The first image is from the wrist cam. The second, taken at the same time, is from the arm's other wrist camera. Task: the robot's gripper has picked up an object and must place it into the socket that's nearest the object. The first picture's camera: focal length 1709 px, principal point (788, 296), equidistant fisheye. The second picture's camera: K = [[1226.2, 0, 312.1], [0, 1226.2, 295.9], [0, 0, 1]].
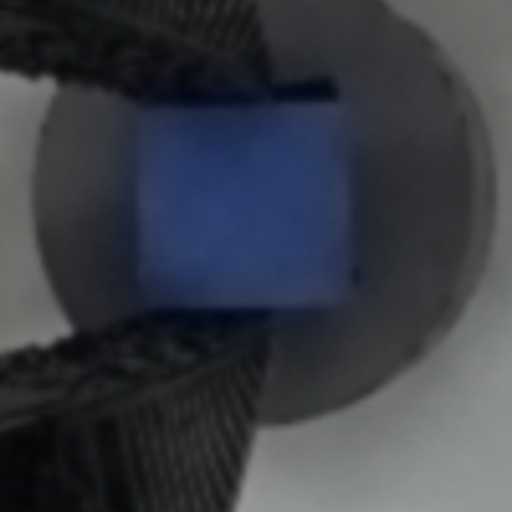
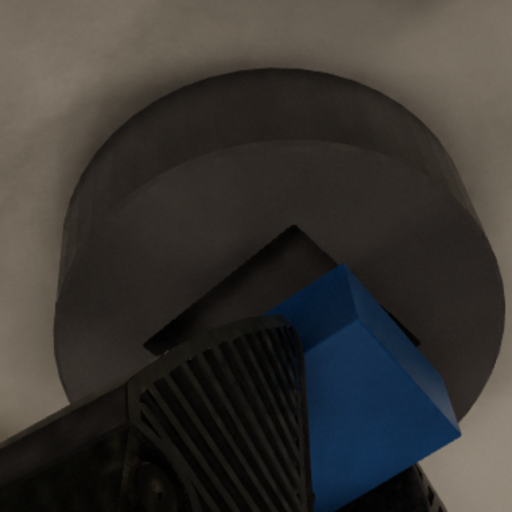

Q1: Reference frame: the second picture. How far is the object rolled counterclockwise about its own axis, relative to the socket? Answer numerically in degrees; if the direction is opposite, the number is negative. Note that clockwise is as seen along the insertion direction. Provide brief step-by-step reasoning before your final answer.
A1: Across its leading end, its midline runs from (244, 416) to (394, 321)
Matched to the socket, that would run from (250, 420) to (389, 316)
So it's rolled about 6° clockwise
So: -6
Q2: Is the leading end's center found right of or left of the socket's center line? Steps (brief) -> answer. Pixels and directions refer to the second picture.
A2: Leading end at (318, 369), socket at (284, 344)
Gap along the axis ≈ 6.8 mm
Pushed straight in, it lands at (312, 338)
Its miss has a component of 28.9 px right
Scale that way ≈ 7.42 px/mm
Offset = 28.9 / 7.42 = 3.9 mm
So: Right
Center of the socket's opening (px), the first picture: (245, 193)
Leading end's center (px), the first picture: (258, 205)
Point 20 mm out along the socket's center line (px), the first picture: (201, 191)
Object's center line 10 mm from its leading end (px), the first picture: (237, 206)
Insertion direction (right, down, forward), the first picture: [-0.05, -0.05, 1.00]
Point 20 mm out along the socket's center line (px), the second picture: (300, 442)
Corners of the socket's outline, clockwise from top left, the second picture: (141, 345), (294, 223), (422, 343), (275, 450)
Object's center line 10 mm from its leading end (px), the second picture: (329, 419)
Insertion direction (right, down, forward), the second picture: [-0.12, -0.57, 0.81]
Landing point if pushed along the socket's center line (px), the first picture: (271, 206)
